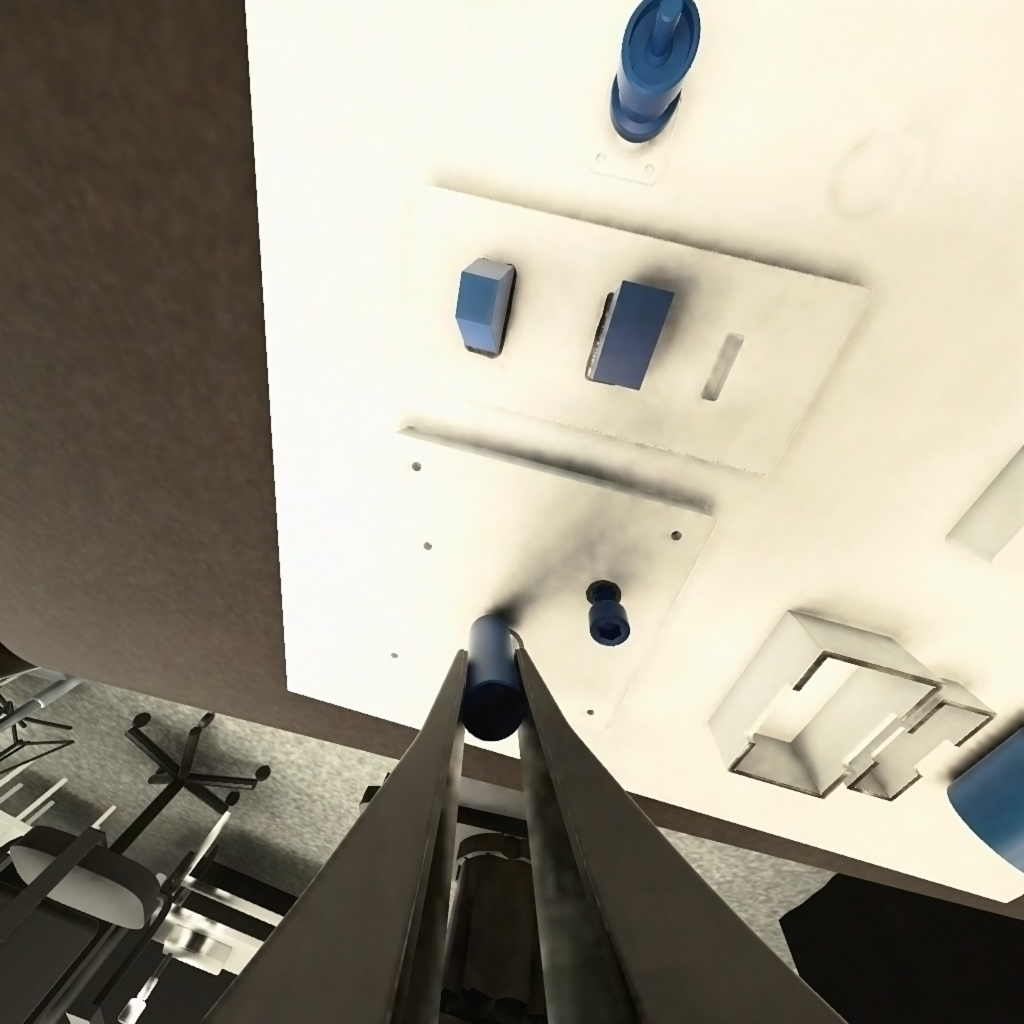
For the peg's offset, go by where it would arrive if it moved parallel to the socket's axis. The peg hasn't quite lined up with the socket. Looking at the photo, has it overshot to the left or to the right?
It has overshot to the left.
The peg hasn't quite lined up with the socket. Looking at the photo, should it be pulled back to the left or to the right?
It should be pulled back to the right.
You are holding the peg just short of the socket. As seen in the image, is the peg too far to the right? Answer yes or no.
No
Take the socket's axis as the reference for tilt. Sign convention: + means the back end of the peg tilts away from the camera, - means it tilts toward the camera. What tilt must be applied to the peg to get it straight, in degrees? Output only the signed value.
+23
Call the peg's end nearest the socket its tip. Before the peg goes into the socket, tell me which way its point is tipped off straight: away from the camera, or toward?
Away
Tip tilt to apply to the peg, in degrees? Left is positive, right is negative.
-8°
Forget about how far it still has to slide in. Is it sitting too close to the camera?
Yes
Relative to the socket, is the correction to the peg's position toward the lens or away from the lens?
Away from the lens
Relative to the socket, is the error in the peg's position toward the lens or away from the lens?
Toward the lens
